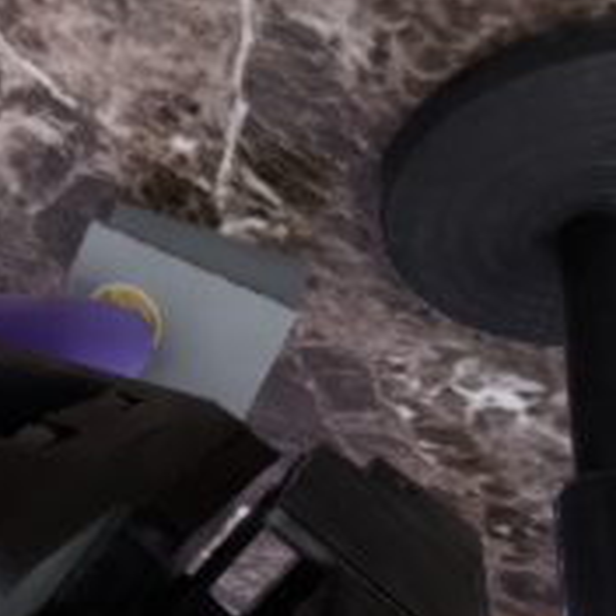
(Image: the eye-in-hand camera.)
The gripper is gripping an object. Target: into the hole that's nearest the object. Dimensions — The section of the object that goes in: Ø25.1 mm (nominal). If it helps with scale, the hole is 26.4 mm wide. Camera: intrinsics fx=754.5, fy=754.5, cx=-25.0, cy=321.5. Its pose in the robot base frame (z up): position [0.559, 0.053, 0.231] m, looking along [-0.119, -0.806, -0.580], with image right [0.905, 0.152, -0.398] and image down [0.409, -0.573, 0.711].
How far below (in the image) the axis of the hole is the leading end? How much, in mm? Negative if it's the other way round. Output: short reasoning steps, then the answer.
Leading end at (120, 340), hole at (118, 325)
Gap along the axis ≈ 6.9 mm
Pushed straight in, it lands at (124, 338)
Its miss has a component of 12.5 px down in the image
Scale that way ≈ 2.82 px/mm
Offset = 12.5 / 2.82 = 4.4 mm
=> +4.4
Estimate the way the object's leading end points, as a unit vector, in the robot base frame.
[0.38, -0.57, -0.73]
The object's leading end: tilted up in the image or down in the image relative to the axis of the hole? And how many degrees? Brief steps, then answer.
Leading end at (120, 340)
30 mm back along its center line: (82, 345)
If it were straight, that would be at (102, 350)
The difference has a component of 3.8 px up in the image
At about 3.22 px/mm, that's 3.8 / 3.22 = 1.2 mm
Its rear end leans asin(1.2 / 30) = 2° that way, so its leading end points down in the image
=> down, 2°
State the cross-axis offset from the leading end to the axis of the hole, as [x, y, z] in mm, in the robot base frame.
[-3.6, 2.0, -2.6]
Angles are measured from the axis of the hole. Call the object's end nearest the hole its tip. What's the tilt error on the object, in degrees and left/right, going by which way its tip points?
12° right
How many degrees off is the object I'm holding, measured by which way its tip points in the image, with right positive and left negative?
12°
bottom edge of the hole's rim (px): (117, 362)
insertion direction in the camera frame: [0.36, -0.09, 0.93]
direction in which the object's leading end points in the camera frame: [0.55, -0.04, 0.83]
